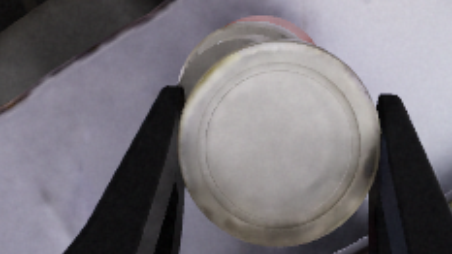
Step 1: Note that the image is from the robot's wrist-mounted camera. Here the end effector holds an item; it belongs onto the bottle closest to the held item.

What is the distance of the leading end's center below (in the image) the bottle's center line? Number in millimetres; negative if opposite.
3
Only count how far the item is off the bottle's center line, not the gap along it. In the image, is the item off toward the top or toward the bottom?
Bottom
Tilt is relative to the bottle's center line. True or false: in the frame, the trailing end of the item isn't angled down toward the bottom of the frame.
True
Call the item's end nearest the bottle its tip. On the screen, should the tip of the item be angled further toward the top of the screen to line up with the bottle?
Yes
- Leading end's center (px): (279, 134)
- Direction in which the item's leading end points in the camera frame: [0.06, -0.10, 0.99]
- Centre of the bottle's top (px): (242, 110)
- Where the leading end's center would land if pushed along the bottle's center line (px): (280, 129)
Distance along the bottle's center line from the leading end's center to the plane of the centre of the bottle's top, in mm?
Hard to tell from nearly end-on: roughly 0 to 8 mm. A side view would settle it.
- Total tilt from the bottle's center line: 5.4°
